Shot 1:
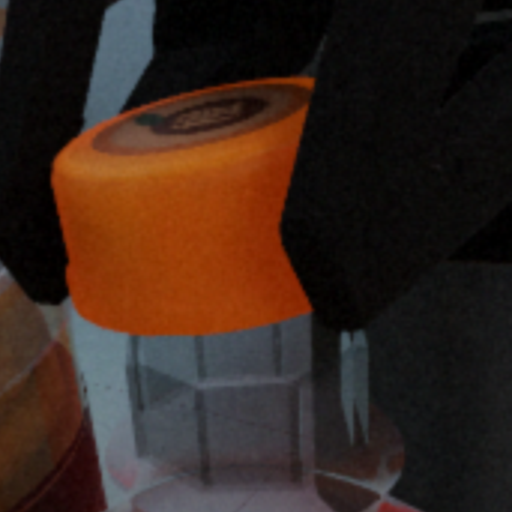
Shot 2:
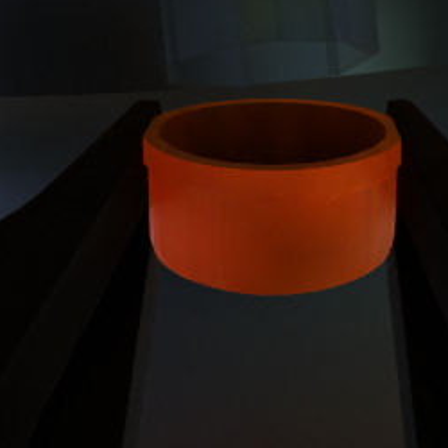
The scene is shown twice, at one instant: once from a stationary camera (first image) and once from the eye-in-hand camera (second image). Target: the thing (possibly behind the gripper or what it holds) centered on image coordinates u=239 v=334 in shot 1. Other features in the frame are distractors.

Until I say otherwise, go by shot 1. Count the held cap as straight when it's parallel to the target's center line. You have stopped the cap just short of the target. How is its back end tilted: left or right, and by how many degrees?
Left, 4.1°
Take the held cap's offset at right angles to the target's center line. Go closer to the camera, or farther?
Farther.
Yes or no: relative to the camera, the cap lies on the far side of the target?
No
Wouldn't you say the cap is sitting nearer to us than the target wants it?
Yes
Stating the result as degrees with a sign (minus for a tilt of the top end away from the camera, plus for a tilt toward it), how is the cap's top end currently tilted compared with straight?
-3.4°
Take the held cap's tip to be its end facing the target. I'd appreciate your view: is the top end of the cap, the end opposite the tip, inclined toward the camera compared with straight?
No
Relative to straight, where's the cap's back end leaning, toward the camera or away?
It's leaning away from the camera.
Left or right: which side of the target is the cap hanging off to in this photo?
left
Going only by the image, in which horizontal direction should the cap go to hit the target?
Rightward
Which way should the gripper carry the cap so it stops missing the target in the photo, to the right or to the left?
It should carry it to the right.
